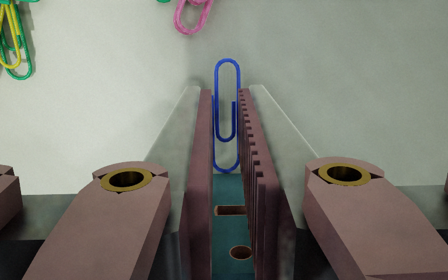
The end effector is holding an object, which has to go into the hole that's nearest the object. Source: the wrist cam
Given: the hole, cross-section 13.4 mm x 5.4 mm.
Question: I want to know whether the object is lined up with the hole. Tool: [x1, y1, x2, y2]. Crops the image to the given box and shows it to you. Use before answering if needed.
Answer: [160, 50, 350, 240]
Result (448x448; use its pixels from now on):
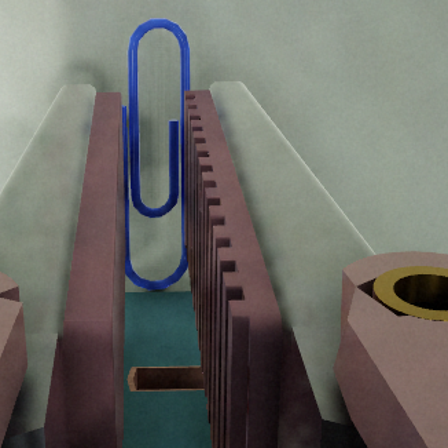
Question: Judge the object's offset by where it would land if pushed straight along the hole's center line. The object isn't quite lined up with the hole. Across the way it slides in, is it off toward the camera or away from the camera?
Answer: away
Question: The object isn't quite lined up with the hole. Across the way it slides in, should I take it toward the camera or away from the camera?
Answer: toward
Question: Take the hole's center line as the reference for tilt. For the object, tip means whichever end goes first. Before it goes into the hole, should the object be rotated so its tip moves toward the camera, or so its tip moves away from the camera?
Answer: It should be rotated so its tip moves away from the camera.
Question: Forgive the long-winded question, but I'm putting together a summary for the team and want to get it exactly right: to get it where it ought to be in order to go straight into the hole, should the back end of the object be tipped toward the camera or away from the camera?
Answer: Toward
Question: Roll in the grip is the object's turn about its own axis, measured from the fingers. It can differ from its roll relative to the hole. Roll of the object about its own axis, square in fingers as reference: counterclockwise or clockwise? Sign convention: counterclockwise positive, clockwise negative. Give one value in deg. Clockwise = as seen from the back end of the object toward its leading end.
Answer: +11
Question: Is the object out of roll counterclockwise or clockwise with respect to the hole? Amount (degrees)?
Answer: 12 deg counterclockwise
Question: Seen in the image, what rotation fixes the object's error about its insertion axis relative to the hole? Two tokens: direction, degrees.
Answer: clockwise 12
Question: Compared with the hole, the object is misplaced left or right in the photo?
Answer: Left
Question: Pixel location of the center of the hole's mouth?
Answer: (185, 378)
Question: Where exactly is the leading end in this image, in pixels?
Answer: (156, 289)
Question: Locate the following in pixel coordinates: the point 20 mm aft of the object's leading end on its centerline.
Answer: (154, 133)
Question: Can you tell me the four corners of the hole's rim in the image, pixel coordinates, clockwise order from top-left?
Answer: (133, 368), (235, 366), (239, 388), (132, 390)
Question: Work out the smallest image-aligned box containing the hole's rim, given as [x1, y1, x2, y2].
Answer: [132, 366, 239, 390]
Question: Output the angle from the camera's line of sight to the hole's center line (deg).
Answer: 60
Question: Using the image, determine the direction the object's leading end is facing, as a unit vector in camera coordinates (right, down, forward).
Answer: [0.02, 0.96, 0.28]
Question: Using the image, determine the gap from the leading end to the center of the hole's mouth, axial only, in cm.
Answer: 1.13
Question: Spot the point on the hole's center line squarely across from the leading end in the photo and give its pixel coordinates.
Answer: (184, 297)
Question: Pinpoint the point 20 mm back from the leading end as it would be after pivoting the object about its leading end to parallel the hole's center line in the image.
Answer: (154, 136)
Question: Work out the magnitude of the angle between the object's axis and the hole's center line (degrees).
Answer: 3
